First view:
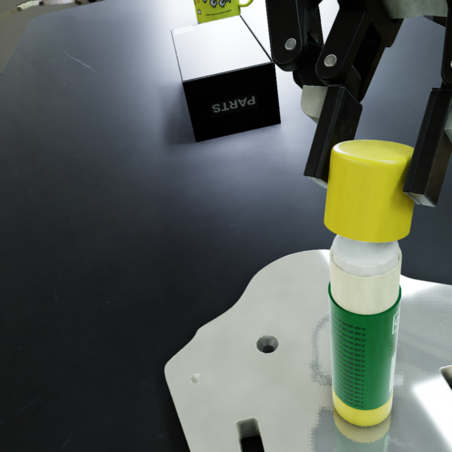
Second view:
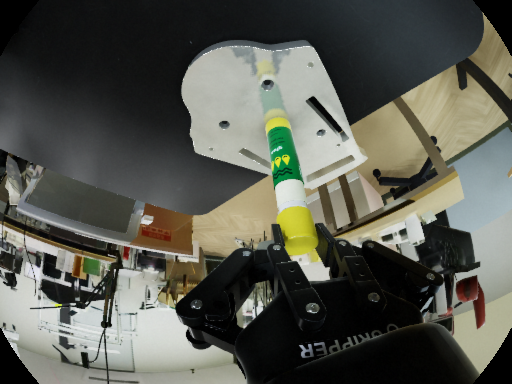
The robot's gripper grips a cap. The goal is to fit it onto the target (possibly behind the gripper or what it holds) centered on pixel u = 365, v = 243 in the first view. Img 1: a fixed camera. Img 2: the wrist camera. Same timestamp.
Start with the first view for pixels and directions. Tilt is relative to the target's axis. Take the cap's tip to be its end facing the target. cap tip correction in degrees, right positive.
6

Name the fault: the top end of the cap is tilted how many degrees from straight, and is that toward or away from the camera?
17 degrees away from the camera

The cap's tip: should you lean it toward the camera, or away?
away

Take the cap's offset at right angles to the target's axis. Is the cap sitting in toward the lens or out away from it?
out

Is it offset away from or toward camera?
Away

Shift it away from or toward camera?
Toward
